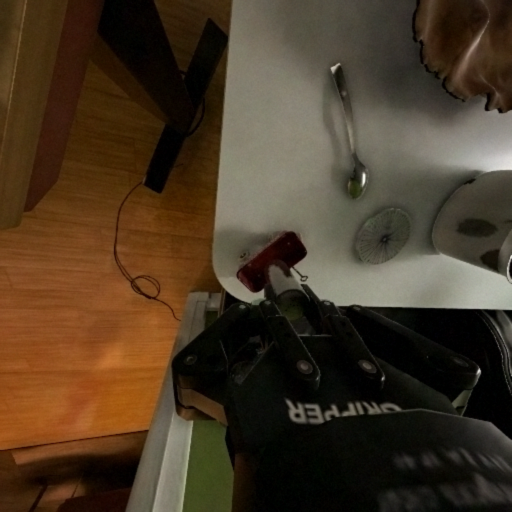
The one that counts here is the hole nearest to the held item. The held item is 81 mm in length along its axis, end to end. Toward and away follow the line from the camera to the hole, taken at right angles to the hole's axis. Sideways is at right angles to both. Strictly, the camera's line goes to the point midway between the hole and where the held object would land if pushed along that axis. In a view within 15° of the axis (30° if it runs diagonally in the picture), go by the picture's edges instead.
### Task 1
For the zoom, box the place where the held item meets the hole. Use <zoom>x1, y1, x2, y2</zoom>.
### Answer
<zoom>200, 200, 350, 350</zoom>
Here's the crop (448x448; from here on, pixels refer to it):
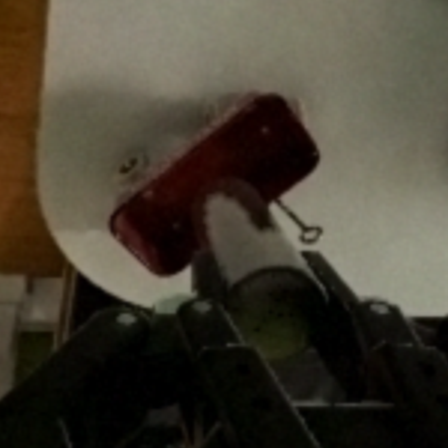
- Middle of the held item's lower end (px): [226, 210]
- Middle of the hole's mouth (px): [215, 192]
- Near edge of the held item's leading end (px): [209, 181]
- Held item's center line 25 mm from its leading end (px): [237, 234]
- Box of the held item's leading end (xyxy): [191, 176, 261, 243]
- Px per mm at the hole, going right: 2.1
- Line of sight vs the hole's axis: 31°
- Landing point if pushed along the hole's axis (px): [215, 192]
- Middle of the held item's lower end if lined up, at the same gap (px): [226, 210]
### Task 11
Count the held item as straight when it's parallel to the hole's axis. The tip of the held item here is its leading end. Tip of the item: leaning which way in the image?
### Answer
Right
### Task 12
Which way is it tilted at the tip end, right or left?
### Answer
right
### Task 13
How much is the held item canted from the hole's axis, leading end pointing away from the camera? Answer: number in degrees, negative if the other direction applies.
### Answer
11
